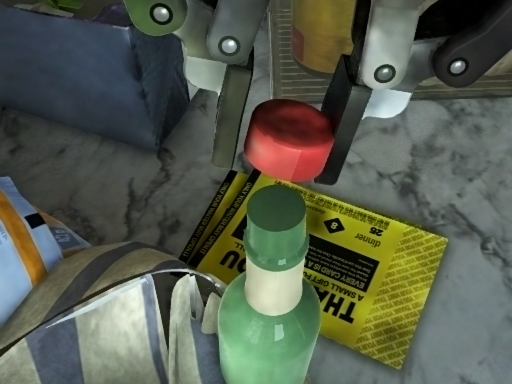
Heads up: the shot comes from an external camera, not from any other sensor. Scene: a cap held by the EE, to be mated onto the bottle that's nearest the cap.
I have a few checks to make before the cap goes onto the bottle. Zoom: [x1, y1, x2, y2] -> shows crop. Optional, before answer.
[170, 100, 360, 290]
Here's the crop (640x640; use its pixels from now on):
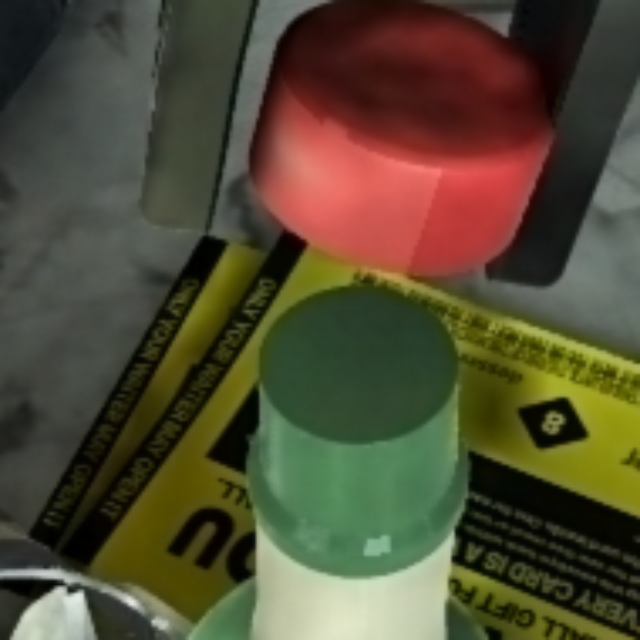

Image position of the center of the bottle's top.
[358, 361]

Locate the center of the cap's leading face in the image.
[384, 183]

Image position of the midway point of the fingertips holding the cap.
[346, 199]

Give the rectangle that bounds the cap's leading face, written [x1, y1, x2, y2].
[248, 99, 518, 277]

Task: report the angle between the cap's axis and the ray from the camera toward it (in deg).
53°

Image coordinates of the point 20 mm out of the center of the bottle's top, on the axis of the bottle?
[356, 232]

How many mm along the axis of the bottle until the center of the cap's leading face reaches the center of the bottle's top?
24.0 mm

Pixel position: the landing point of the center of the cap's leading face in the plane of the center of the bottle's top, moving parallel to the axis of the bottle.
[384, 341]

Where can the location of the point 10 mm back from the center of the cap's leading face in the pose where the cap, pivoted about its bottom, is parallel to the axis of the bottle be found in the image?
[384, 107]

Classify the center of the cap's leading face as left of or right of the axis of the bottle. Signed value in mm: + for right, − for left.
2.7

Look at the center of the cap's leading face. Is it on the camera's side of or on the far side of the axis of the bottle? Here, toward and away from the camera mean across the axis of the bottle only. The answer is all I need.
Far side

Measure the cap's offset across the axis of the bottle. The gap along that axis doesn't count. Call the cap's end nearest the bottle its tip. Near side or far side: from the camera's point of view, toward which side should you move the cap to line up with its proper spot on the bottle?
Near side

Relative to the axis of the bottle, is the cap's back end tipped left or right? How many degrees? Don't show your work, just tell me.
Right, 14°

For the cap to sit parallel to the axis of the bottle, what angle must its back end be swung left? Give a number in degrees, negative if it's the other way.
14

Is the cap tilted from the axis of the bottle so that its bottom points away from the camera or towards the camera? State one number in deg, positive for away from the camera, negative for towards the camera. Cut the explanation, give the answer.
-8

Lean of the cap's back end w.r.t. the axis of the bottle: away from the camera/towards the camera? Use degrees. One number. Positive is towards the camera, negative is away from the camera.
-8
